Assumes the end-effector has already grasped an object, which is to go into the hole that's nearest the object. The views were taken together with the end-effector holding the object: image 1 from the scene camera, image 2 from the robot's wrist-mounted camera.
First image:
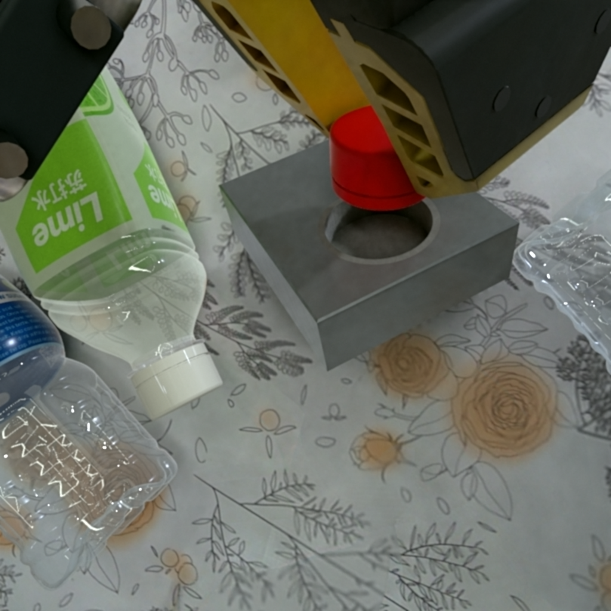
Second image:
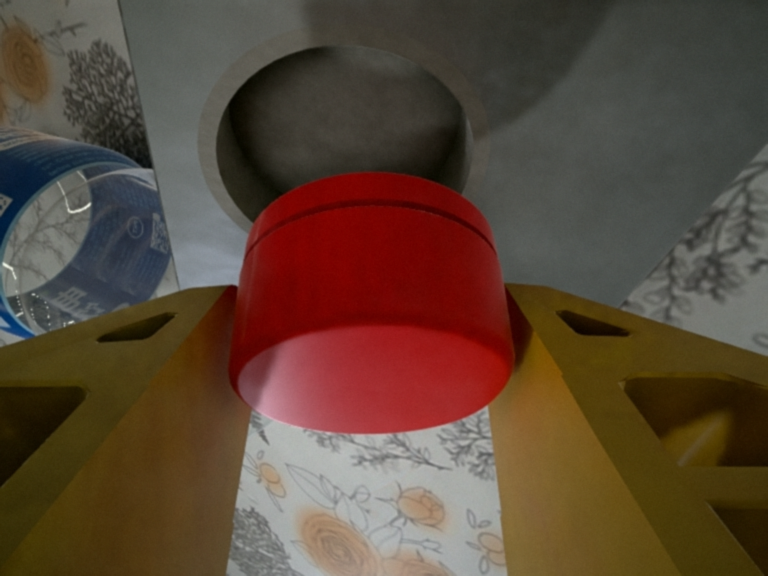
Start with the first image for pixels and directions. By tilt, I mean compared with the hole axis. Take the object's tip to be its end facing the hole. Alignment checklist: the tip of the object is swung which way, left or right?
left
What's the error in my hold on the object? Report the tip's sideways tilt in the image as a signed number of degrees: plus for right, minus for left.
-4°
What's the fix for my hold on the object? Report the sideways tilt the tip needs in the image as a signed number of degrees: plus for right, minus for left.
4°
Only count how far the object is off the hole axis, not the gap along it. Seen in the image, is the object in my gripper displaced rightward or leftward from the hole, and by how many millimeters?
Rightward, 2 mm
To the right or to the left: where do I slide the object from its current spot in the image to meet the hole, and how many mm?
To the left, 2 mm
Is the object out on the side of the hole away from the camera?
Yes
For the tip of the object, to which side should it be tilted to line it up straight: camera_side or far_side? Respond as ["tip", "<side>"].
["tip", "far_side"]
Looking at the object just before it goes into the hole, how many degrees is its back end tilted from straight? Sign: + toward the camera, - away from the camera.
-3°
